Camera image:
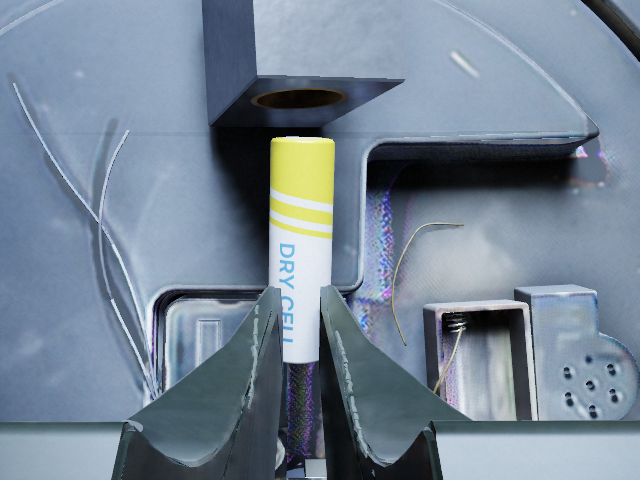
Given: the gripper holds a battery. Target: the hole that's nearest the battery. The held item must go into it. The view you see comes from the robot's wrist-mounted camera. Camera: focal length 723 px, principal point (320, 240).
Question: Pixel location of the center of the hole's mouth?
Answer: (299, 99)
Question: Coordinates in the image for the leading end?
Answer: (302, 137)
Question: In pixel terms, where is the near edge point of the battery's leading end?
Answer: (302, 138)
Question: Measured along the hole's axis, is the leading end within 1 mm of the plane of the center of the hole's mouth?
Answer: No
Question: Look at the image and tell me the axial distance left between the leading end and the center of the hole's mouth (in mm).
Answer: 10.1 mm
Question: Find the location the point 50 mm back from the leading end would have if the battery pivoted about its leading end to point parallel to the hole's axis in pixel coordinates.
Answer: (315, 367)
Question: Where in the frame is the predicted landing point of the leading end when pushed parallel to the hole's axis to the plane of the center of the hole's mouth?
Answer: (300, 91)
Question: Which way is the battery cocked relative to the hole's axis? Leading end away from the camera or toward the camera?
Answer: Toward
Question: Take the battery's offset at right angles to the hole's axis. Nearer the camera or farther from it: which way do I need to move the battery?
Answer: Farther from it.
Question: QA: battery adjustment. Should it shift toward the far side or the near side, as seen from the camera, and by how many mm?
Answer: Far side, 8.3 mm
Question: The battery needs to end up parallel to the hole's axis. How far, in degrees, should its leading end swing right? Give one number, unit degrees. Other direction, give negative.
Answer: -4
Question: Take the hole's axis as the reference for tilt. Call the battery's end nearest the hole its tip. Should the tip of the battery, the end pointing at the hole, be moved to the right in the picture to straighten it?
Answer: No
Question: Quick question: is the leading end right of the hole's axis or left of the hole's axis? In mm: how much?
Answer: Right, 0.2 mm
